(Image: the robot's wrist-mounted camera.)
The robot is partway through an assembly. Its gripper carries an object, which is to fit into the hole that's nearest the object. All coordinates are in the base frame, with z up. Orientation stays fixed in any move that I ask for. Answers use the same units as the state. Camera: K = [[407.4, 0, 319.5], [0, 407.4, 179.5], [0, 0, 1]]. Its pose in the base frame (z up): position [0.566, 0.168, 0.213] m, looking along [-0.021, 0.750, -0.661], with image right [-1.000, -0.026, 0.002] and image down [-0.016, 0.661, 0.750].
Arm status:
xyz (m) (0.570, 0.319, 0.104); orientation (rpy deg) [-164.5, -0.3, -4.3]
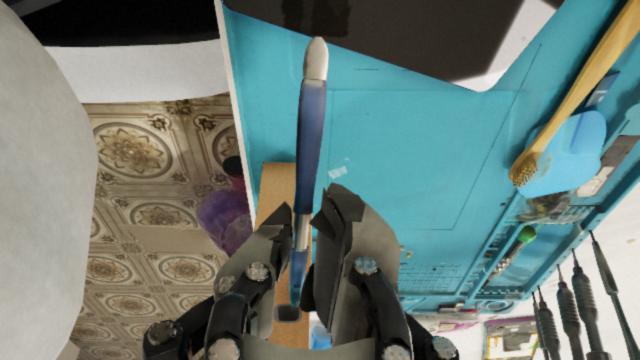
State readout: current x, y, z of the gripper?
(0.570, 0.319, 0.104)
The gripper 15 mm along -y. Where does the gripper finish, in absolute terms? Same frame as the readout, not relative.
(0.570, 0.304, 0.104)
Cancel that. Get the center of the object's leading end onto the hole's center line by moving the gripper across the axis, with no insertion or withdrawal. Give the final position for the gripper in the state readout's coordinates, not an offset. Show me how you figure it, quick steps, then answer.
Now at (0.570, 0.319, 0.104)
Move by (0.004, 0.000, 0.002)
x: 0.570 + 0.004 = 0.574
y: 0.319 + 0.000 = 0.319
z: 0.104 + 0.002 = 0.106
Answer: (0.574, 0.319, 0.106)
